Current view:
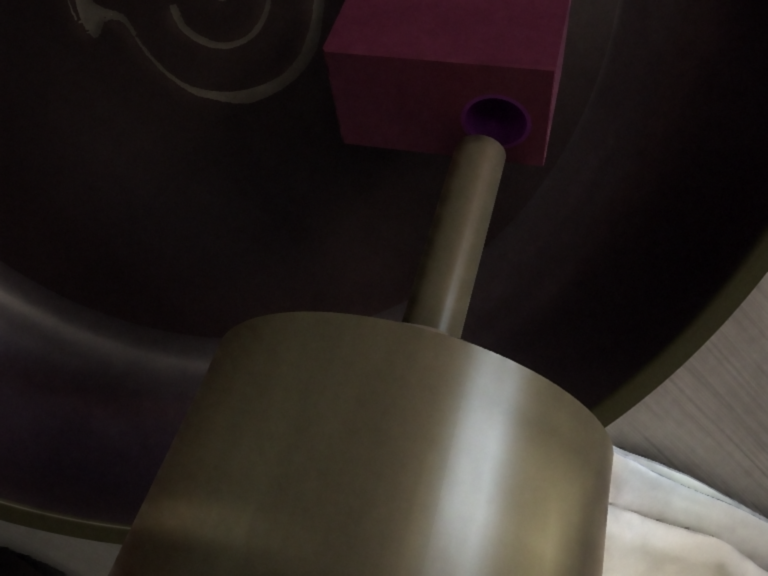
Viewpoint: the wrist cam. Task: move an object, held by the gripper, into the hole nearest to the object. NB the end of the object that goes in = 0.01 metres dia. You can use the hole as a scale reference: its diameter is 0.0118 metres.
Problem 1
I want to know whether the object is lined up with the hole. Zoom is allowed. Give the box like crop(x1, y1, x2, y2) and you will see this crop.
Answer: crop(350, 40, 630, 320)
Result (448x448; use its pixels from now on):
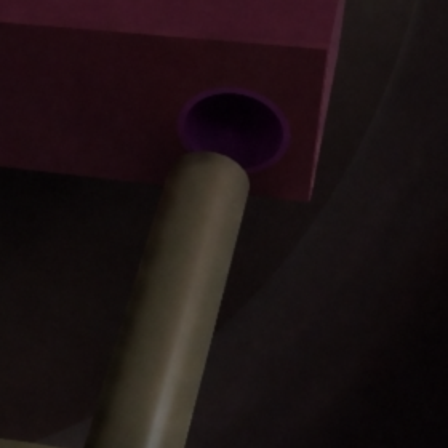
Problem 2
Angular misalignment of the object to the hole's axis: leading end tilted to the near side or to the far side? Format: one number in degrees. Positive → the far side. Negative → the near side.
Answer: -1
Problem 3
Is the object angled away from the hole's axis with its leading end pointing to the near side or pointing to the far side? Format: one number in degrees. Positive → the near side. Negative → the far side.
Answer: 1
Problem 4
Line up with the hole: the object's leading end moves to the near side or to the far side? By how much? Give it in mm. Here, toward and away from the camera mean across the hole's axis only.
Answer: 5.9 mm to the near side
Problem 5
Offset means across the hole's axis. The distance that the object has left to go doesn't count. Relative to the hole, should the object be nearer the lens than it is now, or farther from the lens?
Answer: Nearer
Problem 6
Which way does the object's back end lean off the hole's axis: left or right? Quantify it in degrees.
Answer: 1° left
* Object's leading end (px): x=208, y=181
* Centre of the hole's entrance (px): x=232, y=132
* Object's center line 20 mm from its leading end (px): x=172, y=309
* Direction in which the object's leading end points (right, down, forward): [0.27, -0.82, 0.50]
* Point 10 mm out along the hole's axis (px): x=217, y=193
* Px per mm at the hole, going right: 8.5
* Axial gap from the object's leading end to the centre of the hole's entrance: 3.0 mm
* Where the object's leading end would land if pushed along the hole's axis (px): x=212, y=164
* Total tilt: 1°
